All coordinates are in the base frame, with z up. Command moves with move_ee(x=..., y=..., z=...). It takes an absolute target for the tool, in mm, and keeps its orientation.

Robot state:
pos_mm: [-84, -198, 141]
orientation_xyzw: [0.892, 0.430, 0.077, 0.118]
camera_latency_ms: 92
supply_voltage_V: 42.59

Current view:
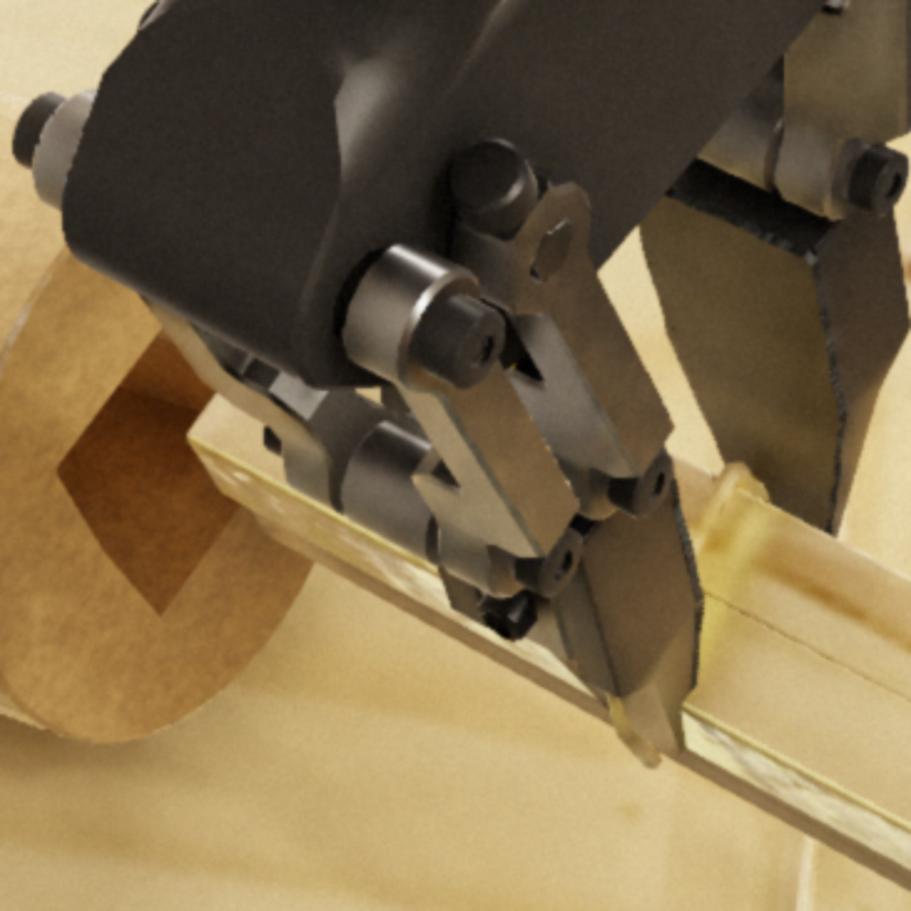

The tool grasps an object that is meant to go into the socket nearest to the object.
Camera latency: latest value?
92 ms
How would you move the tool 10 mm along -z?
move_ee(x=-84, y=-198, z=131)
